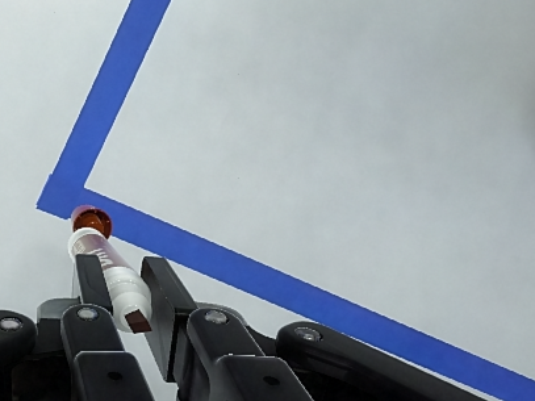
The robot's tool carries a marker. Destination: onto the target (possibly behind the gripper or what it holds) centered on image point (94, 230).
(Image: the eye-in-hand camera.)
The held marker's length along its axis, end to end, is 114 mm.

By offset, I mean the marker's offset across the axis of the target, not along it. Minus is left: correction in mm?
4.0 mm
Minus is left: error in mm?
-4.0 mm
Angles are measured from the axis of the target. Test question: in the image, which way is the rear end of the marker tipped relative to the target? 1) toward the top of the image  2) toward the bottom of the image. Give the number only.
1
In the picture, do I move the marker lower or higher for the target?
Move it higher in the picture.
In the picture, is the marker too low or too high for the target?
It's too low in the picture.
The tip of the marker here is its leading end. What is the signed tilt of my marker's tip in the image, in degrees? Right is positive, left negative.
3°
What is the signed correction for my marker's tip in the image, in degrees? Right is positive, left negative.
-3°
